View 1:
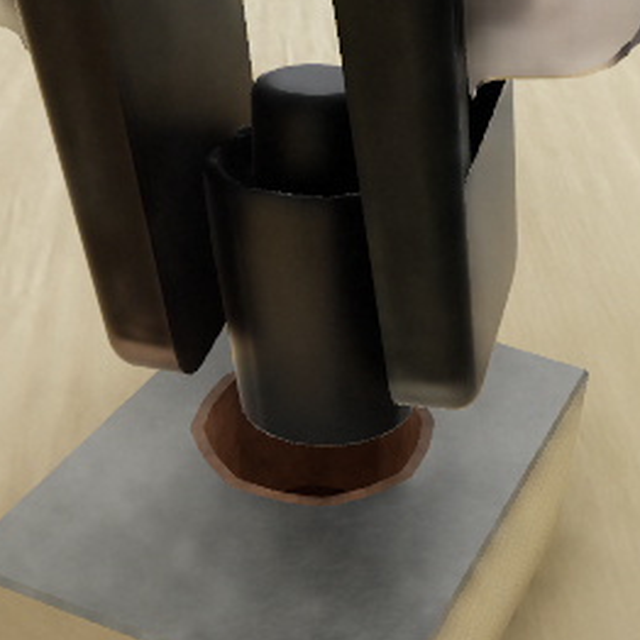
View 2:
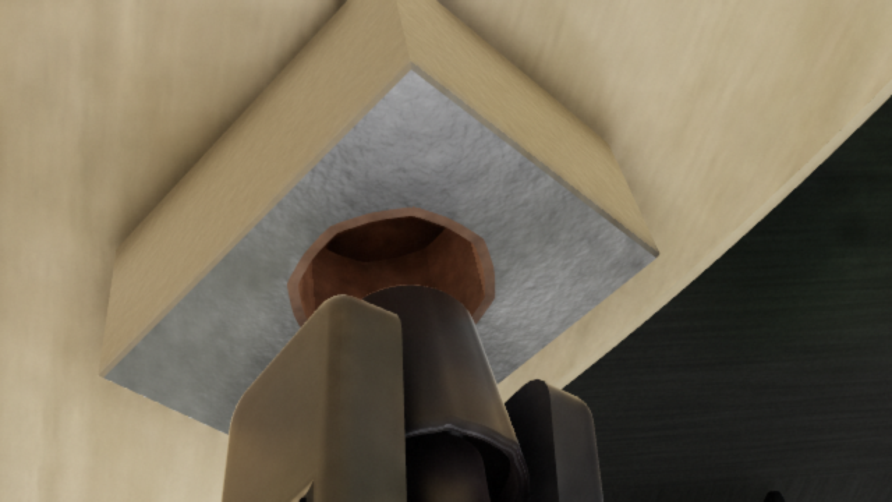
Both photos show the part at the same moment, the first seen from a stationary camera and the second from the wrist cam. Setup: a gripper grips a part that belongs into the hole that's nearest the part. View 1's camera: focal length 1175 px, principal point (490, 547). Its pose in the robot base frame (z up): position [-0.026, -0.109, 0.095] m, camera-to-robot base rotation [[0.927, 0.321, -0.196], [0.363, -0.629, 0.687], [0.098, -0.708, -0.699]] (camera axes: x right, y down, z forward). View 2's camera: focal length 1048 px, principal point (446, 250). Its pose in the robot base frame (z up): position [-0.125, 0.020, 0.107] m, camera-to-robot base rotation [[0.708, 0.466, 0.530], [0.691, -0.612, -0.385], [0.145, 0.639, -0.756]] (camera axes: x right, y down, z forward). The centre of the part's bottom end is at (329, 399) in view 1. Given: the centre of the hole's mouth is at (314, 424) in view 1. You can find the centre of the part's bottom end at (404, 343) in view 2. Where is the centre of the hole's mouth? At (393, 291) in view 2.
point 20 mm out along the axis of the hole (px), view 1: (313, 237)
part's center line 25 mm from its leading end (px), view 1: (317, 123)
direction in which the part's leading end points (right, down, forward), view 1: [-0.05, 0.78, 0.62]
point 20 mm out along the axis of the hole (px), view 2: (416, 432)
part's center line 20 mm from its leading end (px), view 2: (427, 478)
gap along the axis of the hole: 5.1 mm
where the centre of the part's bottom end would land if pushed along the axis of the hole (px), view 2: (398, 310)
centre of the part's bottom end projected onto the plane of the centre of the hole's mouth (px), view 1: (329, 443)
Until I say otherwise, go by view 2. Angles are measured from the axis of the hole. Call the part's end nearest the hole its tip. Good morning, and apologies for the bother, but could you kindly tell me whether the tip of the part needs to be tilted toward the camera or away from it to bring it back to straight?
Toward
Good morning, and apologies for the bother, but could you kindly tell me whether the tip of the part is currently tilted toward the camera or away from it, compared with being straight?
Away
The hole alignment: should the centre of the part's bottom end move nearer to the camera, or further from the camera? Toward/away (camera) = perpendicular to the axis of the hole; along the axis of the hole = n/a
nearer
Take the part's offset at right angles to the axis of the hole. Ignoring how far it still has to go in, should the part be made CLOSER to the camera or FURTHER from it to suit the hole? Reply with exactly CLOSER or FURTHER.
CLOSER
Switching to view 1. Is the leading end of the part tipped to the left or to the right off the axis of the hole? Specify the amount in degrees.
right, 2.1 degrees
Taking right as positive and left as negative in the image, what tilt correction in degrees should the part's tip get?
-2.1°
